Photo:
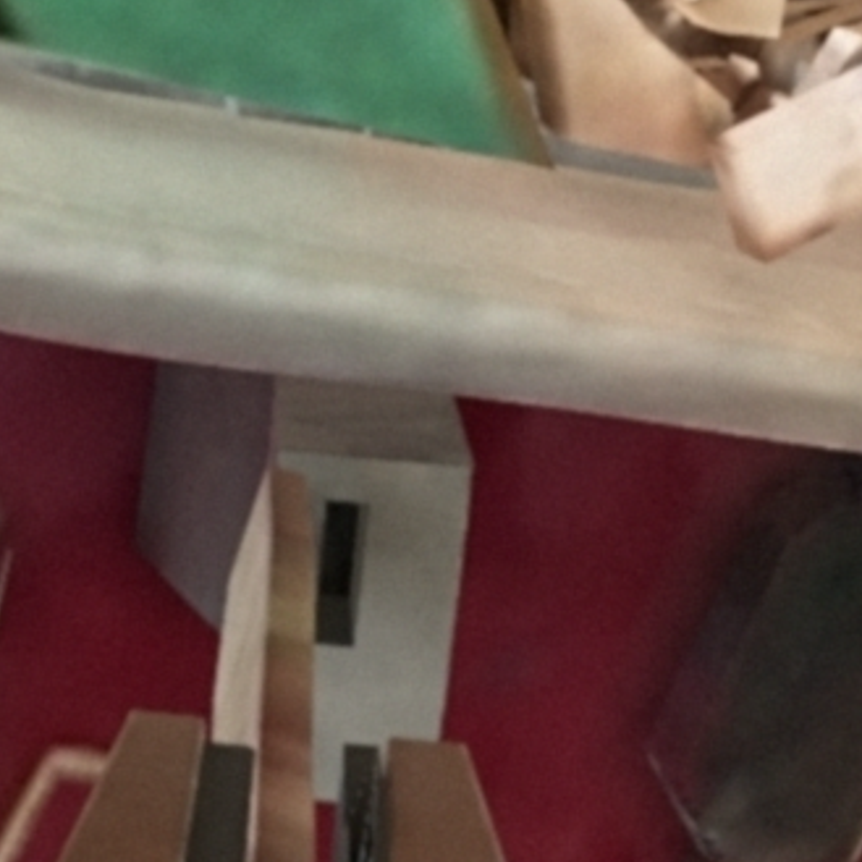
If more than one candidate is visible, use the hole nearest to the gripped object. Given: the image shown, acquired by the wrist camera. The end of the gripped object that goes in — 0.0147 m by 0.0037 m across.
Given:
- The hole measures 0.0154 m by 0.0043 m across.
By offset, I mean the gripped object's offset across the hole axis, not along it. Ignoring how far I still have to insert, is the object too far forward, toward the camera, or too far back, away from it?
It's too far forward.
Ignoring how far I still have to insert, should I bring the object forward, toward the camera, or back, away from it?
I should bring it back.
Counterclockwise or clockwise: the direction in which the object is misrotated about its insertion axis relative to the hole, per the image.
clockwise
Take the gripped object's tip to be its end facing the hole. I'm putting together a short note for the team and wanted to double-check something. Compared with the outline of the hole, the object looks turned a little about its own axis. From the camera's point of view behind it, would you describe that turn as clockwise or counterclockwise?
Clockwise
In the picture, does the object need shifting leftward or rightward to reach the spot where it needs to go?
It needs shifting rightward.
